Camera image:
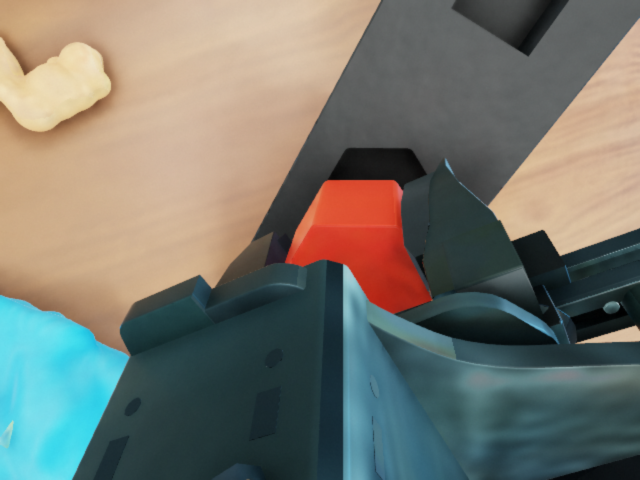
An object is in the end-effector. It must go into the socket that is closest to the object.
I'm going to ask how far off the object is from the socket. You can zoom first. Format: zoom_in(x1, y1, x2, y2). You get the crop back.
zoom_in(260, 30, 540, 310)
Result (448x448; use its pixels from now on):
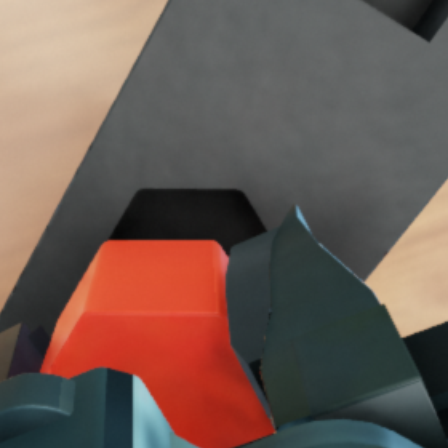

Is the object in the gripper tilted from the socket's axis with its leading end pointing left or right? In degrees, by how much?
Left, 4°

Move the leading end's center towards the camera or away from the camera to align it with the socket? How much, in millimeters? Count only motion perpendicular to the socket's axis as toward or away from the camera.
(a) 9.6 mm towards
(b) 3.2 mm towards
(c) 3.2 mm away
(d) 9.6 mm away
b

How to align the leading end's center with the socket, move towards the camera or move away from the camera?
Towards

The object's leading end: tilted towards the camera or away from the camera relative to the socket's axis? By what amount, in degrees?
0°

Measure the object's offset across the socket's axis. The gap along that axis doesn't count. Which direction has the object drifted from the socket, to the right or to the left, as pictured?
It has drifted to the left.

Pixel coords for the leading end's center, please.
[162, 325]

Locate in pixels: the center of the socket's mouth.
[189, 271]

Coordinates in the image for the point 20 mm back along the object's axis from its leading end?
[157, 387]

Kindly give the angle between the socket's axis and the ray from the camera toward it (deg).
22°

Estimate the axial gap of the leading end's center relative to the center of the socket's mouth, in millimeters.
17.2 mm

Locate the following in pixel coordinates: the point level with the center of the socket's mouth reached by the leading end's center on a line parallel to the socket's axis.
[171, 284]

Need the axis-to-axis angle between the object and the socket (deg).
4°
